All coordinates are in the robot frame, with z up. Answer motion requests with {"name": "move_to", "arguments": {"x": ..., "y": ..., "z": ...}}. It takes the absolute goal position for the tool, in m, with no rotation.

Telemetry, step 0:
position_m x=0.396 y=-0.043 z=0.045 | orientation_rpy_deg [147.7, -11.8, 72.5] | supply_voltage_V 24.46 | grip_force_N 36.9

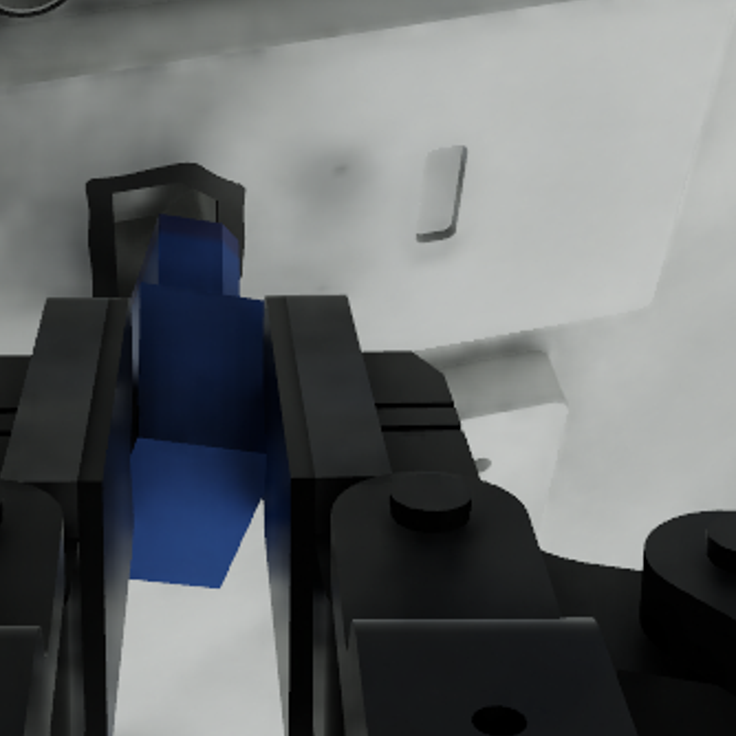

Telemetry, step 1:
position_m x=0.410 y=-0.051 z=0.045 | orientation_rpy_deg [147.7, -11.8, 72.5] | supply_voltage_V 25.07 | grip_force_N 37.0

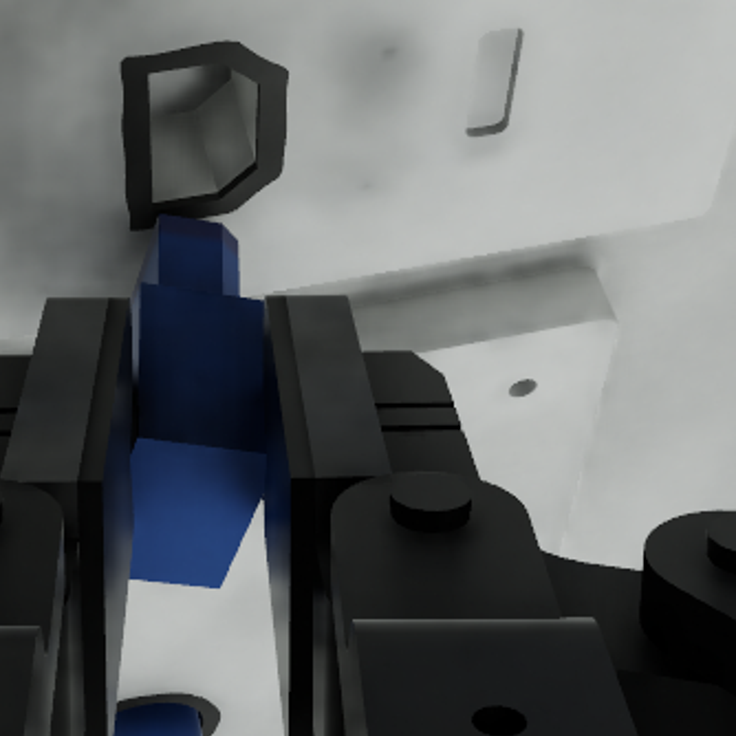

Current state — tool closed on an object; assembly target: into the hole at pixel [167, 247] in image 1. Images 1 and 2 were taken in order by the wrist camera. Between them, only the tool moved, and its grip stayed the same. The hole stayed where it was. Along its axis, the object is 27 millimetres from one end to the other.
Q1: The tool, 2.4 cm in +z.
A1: {"name": "move_to", "arguments": {"x": 0.410, "y": -0.051, "z": 0.069}}
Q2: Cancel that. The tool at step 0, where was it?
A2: x=0.396 y=-0.043 z=0.045
